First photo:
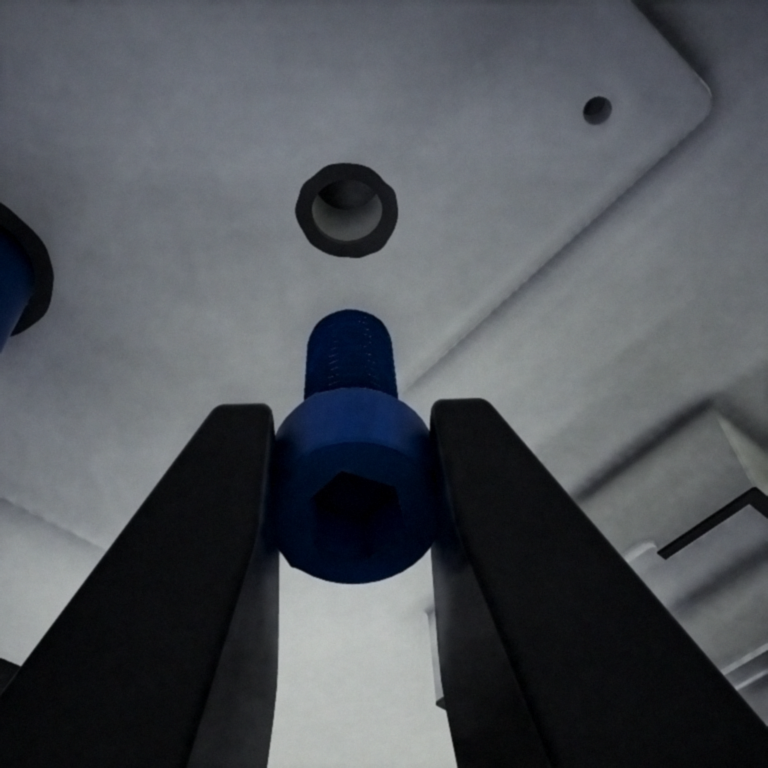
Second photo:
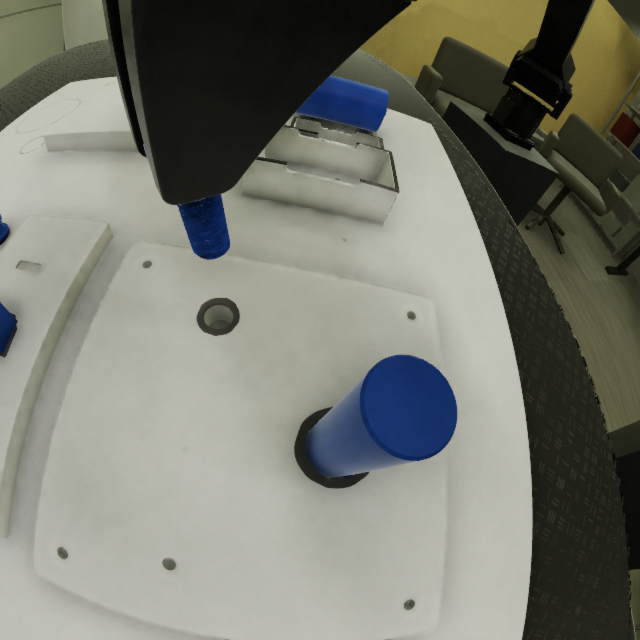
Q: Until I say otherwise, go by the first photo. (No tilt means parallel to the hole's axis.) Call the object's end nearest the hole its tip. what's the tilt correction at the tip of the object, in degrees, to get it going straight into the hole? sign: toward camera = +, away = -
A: +8°
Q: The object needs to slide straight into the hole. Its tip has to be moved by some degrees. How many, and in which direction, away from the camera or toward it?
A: 8 degrees, toward the camera.
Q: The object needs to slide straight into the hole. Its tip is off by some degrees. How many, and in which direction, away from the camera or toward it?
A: 8 degrees, away from the camera.
